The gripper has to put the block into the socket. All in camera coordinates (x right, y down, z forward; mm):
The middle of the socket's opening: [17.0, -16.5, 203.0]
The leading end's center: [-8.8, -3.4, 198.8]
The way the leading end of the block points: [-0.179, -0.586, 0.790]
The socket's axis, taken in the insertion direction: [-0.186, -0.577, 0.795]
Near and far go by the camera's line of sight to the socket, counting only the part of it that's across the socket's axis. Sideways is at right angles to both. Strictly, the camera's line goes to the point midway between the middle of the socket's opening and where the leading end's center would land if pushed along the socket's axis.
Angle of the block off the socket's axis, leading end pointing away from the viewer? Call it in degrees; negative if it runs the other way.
0

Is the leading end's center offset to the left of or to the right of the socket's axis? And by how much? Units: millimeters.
left, 29 mm

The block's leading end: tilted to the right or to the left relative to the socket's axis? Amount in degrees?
right, 1°
